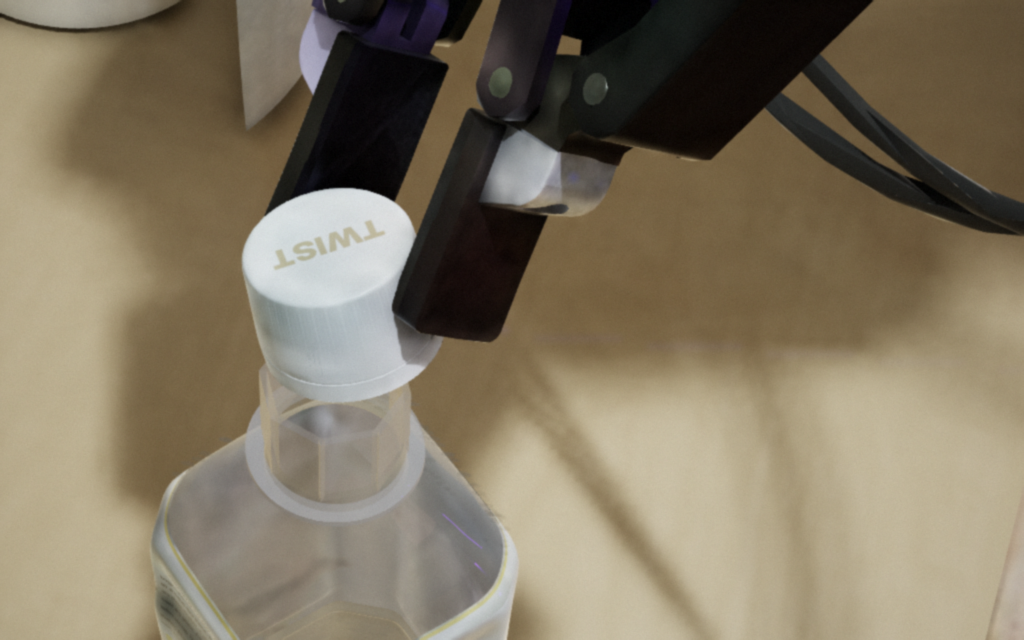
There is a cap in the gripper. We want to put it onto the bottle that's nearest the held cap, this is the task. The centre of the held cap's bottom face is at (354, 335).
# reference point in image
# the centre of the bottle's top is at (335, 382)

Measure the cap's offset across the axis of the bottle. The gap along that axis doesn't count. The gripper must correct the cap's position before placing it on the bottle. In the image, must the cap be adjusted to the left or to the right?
To the left
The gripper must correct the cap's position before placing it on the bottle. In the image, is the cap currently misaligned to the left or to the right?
To the right
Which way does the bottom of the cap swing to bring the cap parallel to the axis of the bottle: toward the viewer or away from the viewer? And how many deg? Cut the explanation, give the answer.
Away, 10 degrees
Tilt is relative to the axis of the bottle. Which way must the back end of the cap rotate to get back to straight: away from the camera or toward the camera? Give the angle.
Toward the camera, 10°
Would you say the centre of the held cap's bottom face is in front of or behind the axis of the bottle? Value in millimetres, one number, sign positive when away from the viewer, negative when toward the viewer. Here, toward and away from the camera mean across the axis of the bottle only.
4
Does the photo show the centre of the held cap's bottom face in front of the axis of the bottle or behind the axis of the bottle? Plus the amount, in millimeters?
Behind, 4 mm
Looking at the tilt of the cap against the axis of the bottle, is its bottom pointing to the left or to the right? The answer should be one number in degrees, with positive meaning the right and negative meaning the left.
12
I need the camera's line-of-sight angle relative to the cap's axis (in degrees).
47 degrees
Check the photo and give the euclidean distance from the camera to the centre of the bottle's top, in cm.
46.9 cm
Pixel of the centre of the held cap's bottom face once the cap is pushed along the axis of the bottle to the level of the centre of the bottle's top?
(353, 366)
